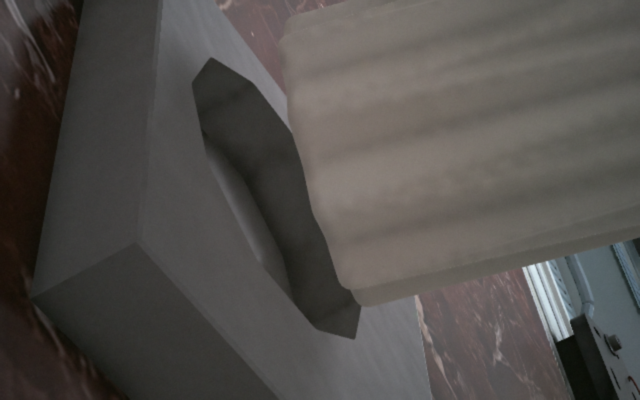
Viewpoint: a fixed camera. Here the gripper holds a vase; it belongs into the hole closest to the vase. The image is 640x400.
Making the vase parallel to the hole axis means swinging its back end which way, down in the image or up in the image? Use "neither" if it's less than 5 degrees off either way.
Up

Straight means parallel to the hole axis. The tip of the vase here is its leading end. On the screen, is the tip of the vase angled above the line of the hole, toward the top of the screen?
Yes

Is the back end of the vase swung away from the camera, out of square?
Yes
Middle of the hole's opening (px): x=282, y=197
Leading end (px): x=319, y=164
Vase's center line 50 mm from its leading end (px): x=495, y=117
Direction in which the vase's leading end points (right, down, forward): [-0.96, 0.25, 0.14]
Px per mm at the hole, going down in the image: 3.6
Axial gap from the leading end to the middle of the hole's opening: 14.4 mm
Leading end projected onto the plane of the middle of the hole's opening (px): x=275, y=188
